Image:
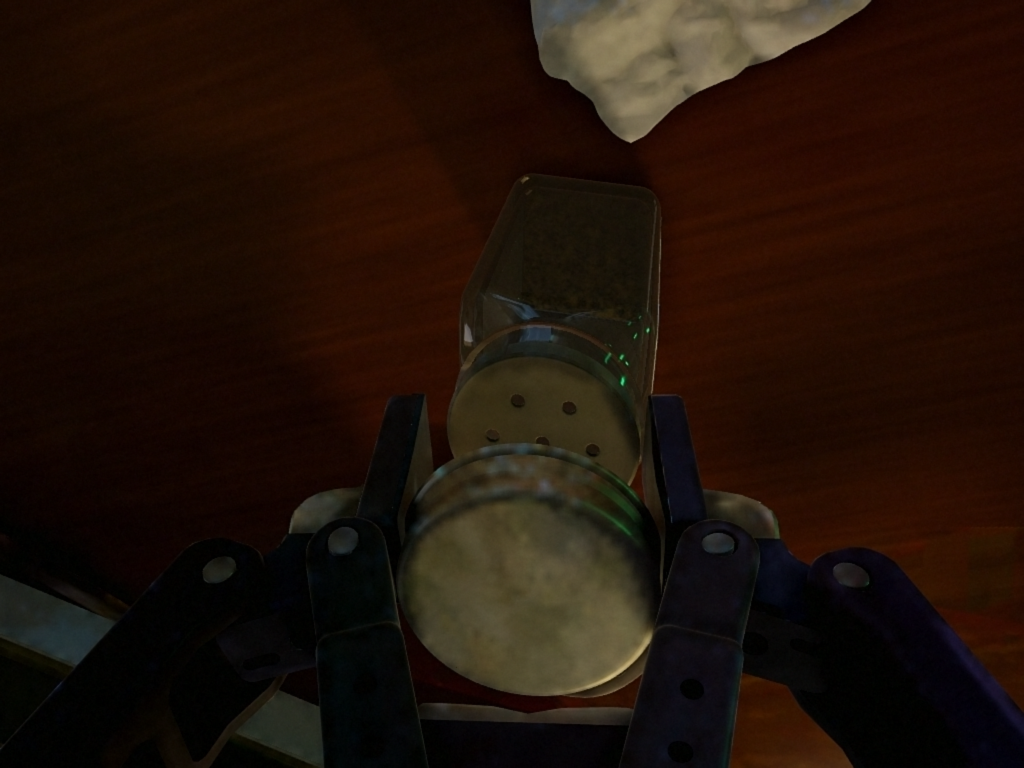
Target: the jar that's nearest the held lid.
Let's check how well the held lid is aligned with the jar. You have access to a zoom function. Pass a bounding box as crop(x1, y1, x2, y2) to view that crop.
crop(290, 280, 730, 720)
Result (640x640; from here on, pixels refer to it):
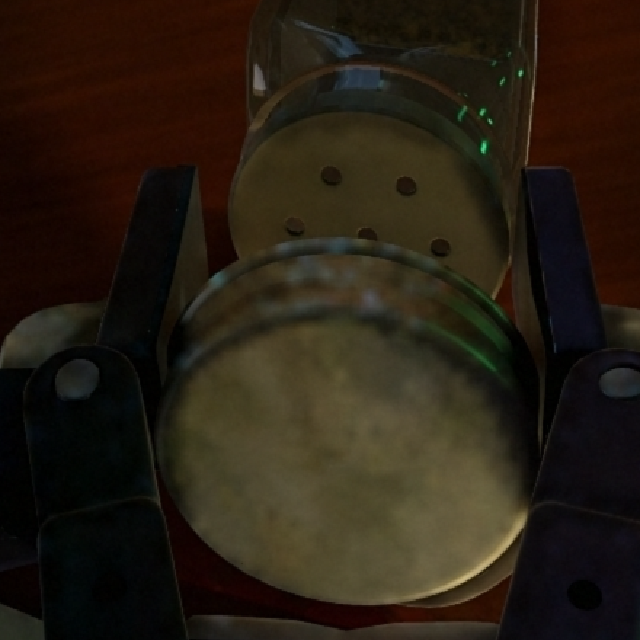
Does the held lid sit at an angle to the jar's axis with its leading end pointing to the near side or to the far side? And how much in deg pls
far side, 2°
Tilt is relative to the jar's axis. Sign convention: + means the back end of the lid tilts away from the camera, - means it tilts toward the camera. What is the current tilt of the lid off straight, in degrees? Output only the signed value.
-2
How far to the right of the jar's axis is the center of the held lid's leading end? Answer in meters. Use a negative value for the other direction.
0.0021
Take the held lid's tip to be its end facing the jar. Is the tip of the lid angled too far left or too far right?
Too far left
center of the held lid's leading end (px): (353, 397)
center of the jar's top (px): (365, 238)
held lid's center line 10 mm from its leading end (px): (351, 454)
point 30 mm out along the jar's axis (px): (340, 372)
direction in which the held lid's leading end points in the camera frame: [0.04, -0.49, 0.87]
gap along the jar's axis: 0.0339 m
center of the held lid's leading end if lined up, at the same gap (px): (336, 393)
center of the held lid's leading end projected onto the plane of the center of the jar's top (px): (379, 242)
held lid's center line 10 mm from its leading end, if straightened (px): (343, 455)
